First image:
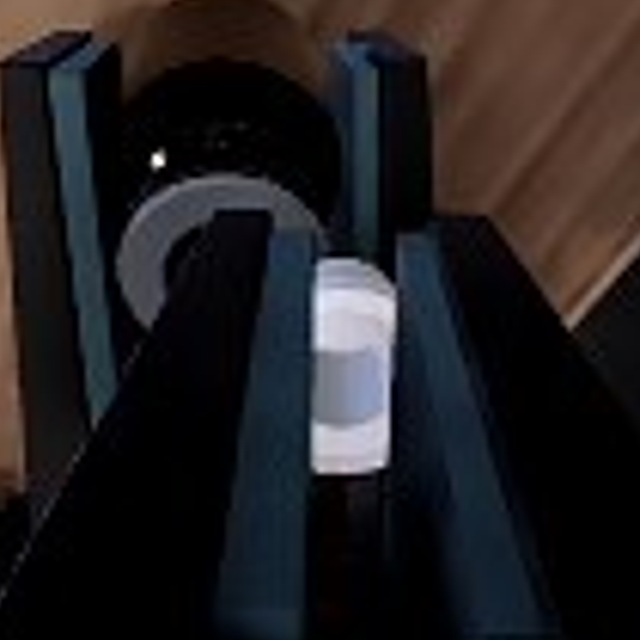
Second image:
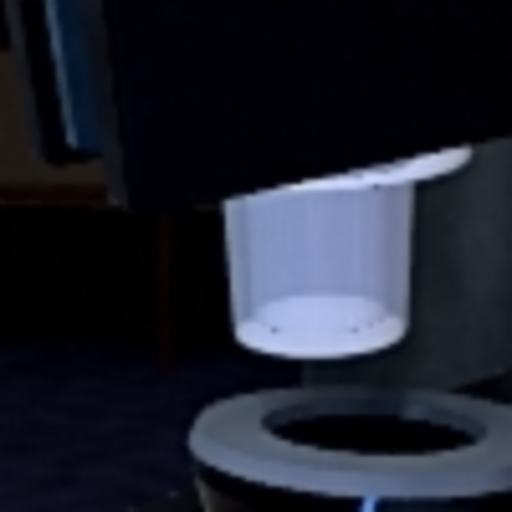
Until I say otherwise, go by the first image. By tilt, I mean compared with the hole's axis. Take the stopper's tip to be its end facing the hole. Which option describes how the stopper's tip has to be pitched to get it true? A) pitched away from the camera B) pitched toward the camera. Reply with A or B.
B

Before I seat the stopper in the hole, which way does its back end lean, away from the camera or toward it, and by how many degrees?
Toward the camera, by 6 degrees.

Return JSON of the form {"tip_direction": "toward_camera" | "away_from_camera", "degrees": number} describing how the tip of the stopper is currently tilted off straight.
{"tip_direction": "away_from_camera", "degrees": 6}

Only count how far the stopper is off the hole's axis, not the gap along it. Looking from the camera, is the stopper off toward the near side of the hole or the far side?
Far side

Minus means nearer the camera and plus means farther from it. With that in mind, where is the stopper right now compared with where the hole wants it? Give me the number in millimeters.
+2.3 mm

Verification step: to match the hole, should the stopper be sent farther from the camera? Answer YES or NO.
NO

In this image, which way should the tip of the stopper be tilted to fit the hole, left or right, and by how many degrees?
Left, 5 degrees

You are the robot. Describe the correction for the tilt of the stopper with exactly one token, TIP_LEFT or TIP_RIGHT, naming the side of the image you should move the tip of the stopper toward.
TIP_LEFT

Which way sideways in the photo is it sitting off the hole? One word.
right
